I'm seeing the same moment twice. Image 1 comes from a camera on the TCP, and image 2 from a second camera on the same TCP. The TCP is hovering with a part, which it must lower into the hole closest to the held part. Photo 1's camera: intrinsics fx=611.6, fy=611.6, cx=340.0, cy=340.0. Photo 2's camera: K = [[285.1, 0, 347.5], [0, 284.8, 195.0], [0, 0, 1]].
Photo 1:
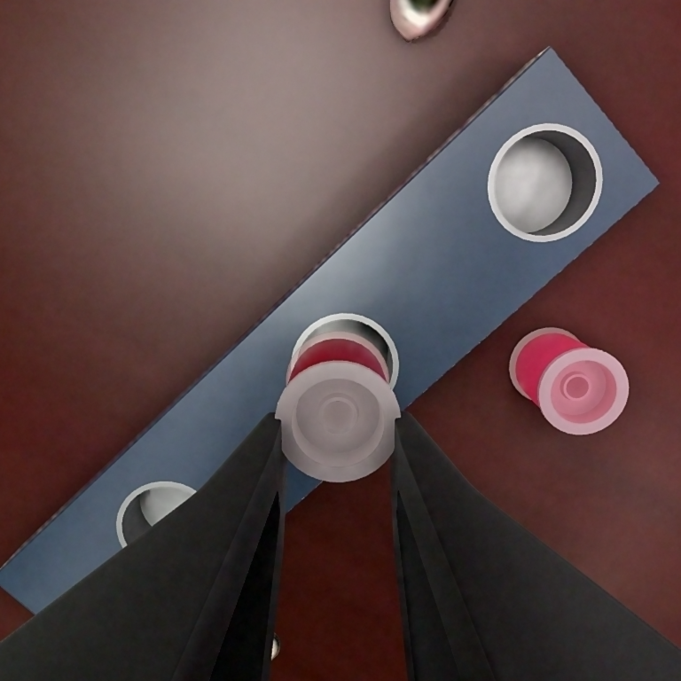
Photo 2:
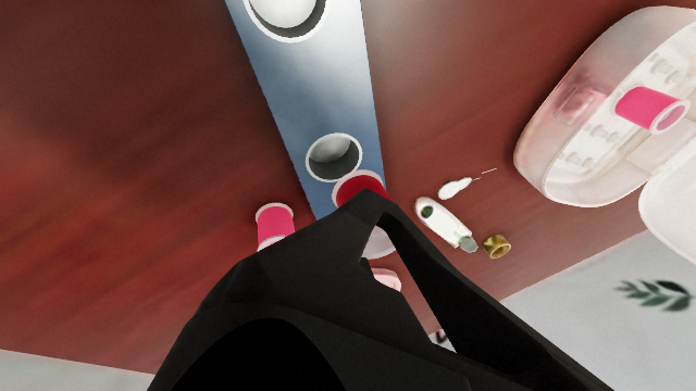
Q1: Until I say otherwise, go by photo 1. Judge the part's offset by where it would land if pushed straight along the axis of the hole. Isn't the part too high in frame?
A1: Yes
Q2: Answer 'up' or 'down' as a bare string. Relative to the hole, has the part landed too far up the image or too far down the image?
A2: up
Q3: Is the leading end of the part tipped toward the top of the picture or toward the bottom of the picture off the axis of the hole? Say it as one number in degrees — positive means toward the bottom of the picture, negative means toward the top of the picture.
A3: -0.1
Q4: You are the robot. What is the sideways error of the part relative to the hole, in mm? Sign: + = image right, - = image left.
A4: -2.0 mm
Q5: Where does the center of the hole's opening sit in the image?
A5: (344, 366)
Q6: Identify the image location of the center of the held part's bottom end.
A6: (337, 380)
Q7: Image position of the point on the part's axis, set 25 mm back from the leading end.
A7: (337, 418)
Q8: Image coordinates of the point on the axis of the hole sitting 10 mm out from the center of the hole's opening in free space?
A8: (345, 376)
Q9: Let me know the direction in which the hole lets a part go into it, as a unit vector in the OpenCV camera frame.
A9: [-0.01, -0.21, 0.98]
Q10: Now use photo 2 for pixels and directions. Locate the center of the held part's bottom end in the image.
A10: (357, 190)
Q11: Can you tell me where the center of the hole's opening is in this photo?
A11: (334, 159)
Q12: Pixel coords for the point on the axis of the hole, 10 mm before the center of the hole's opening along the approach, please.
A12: (339, 171)
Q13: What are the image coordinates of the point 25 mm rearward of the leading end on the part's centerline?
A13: (377, 234)
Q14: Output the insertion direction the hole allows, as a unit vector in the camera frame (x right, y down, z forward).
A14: [-0.27, -0.65, 0.71]
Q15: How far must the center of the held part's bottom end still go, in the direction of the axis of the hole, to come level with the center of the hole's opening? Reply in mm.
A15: 25.2 mm
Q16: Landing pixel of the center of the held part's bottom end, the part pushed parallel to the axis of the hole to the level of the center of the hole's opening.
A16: (342, 158)
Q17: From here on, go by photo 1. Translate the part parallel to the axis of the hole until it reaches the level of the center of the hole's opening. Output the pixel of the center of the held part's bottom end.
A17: (337, 353)
